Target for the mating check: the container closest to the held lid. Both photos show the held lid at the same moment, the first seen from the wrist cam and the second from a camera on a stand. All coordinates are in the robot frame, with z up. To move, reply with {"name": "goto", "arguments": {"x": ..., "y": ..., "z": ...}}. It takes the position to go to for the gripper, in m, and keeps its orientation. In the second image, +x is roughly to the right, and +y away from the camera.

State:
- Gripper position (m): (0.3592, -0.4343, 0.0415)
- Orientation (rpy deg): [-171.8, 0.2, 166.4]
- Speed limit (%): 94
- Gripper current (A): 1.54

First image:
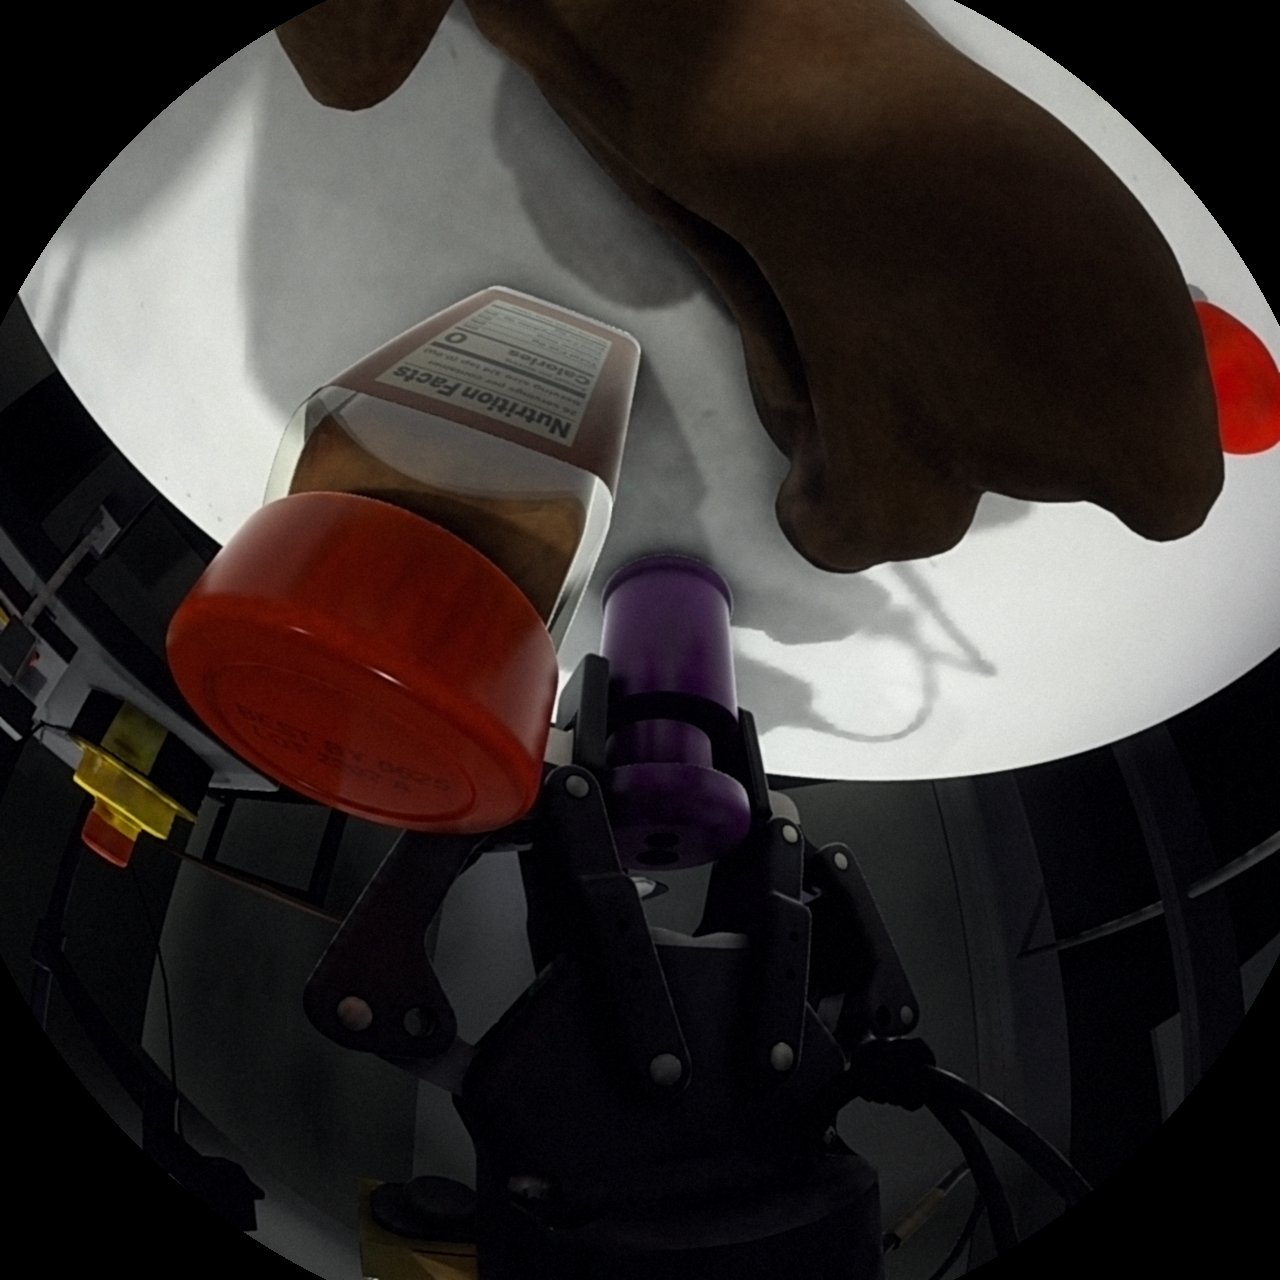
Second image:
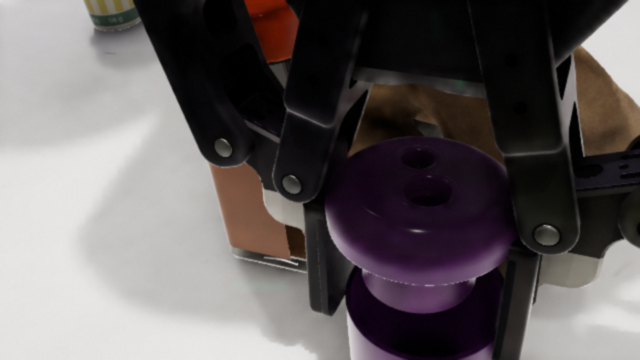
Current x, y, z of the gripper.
(0.3592, -0.4343, 0.0415)
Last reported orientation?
[-171.8, 0.2, 166.4]
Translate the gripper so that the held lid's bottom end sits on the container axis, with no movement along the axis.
{"name": "goto", "arguments": {"x": 0.3615, "y": -0.4360, "z": 0.0415}}
